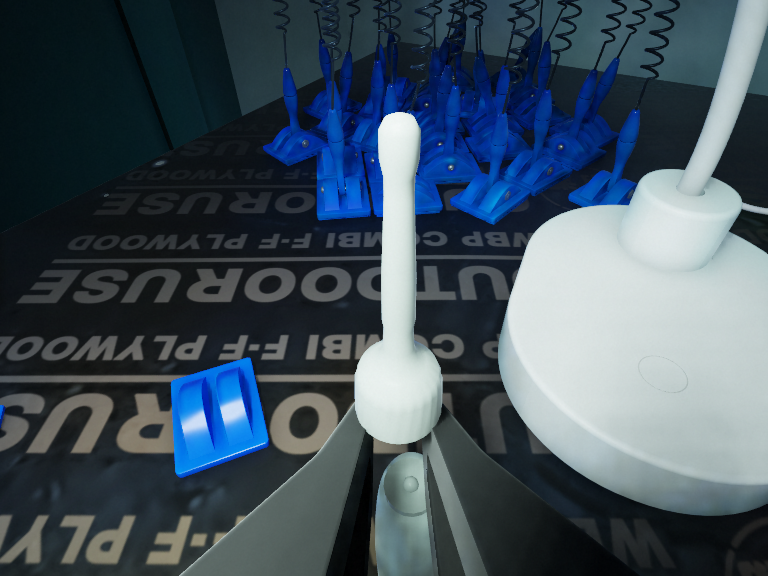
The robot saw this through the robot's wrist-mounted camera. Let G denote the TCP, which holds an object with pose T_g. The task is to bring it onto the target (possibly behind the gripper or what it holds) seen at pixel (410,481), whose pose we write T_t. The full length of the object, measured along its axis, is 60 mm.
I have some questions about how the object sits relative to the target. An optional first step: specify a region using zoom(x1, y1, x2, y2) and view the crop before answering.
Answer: zoom(220, 260, 480, 520)
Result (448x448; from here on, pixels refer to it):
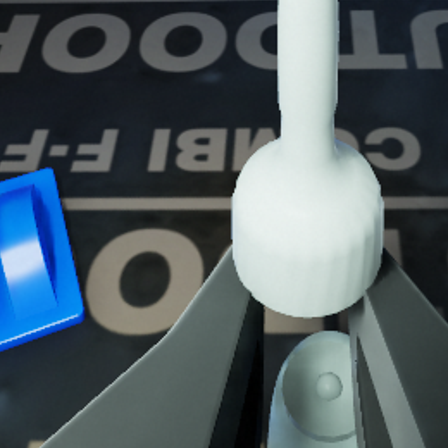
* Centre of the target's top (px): (329, 381)
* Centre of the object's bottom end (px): (307, 249)
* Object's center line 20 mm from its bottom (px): (307, 140)
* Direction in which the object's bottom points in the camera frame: [0.02, 0.75, 0.66]
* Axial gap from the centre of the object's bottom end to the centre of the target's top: 27 mm
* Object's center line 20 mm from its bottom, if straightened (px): (307, 144)
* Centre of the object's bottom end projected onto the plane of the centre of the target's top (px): (306, 350)
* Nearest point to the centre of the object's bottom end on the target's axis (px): (334, 283)

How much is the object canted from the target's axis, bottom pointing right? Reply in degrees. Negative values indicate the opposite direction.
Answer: 0

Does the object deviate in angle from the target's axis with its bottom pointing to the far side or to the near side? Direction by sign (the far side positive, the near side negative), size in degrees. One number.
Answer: -2

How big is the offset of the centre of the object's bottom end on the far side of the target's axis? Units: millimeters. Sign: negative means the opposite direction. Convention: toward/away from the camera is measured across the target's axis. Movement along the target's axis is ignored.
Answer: +4

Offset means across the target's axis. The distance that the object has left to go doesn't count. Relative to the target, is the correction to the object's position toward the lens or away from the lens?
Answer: Toward the lens
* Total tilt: 2°
